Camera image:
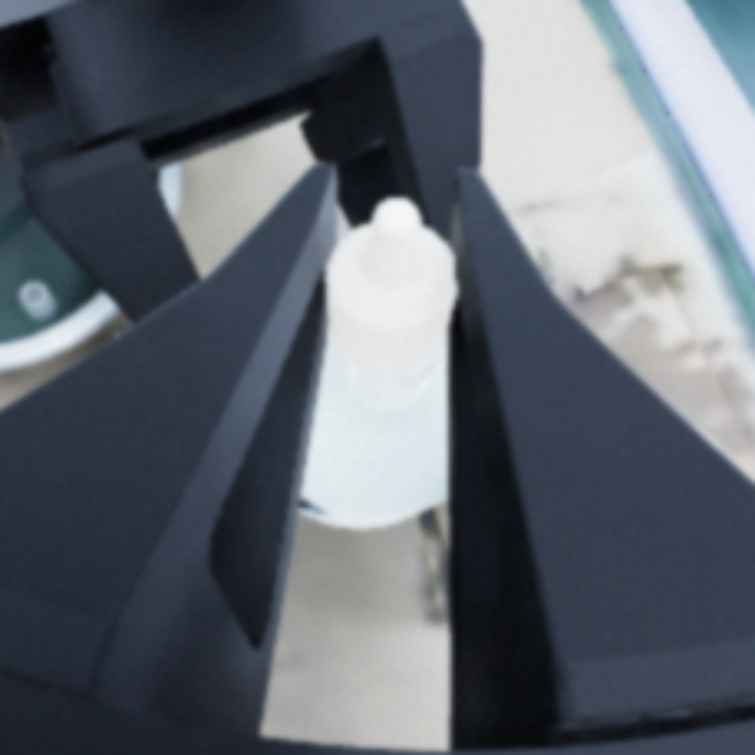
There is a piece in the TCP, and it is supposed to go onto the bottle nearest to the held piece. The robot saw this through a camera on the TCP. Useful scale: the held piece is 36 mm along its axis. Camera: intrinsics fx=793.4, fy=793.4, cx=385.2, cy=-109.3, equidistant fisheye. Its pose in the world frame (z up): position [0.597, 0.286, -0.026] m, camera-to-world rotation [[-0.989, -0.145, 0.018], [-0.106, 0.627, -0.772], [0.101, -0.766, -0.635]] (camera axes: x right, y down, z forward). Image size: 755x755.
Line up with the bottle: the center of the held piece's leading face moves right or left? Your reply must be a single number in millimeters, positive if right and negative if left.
2

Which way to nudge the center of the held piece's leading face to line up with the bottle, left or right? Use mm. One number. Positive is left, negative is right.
-2

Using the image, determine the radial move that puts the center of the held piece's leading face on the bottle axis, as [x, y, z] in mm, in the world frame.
[-1.9, 2.9, 0.0]

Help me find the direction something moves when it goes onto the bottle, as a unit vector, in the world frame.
[0.00, 0.00, -1.00]

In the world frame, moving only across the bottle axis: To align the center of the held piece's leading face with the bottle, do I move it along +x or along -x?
-x

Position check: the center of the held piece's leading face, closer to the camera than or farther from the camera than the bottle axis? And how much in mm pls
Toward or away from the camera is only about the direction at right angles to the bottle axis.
2 mm farther

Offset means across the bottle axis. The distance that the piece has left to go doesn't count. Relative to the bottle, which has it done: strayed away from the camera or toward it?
away

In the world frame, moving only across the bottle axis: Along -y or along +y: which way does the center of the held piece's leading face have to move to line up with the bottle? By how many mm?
3 mm +y

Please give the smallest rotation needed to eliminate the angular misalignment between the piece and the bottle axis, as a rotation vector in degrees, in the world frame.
[0, -6, 0]

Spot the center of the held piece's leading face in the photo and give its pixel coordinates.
[388, 321]

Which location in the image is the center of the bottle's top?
[398, 345]

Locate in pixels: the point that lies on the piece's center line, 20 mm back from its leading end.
[388, 268]

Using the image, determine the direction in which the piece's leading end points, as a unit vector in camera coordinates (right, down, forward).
[0.00, 0.77, 0.64]

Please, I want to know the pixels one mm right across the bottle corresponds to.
7.0

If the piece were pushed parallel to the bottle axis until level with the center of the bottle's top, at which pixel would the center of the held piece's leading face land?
[387, 325]
